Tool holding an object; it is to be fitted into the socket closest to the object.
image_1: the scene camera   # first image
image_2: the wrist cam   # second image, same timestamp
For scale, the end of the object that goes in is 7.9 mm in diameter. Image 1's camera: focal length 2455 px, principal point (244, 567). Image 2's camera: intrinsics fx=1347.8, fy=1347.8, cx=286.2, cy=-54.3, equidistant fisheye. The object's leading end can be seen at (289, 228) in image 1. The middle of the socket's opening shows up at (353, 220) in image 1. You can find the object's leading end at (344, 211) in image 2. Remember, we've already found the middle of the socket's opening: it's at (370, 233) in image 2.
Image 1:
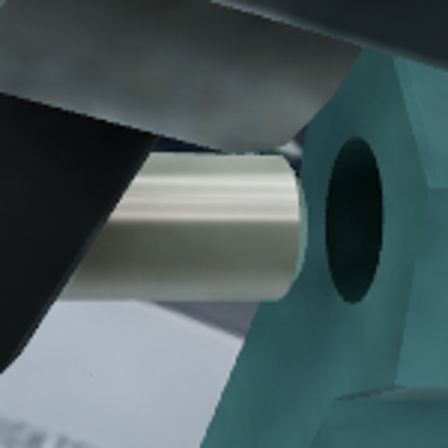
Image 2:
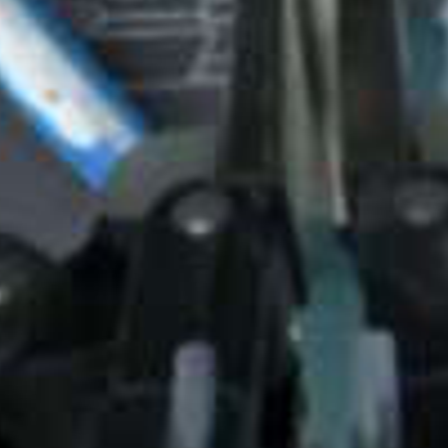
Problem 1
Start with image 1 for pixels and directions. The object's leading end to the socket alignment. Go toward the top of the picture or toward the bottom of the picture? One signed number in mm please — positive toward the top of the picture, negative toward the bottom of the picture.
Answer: 0

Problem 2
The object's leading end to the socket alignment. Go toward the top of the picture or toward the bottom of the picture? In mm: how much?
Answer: 0 mm

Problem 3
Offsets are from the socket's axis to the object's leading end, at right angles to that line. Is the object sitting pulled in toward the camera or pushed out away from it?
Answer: Pulled in toward the camera, 4 mm.

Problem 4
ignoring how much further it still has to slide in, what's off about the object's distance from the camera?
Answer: it's too close
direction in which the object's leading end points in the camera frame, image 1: [0.95, -0.03, 0.30]
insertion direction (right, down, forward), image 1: [0.95, -0.03, 0.31]
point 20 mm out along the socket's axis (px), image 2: (357, 98)
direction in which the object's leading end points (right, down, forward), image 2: [0.11, 0.93, 0.34]
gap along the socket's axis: 5 mm
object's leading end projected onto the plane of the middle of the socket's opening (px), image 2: (347, 244)
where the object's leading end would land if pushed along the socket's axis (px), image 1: (376, 229)

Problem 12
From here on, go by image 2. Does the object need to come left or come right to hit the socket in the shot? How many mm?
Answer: Right, 3 mm

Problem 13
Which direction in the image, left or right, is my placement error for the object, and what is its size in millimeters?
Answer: Left, 3 mm
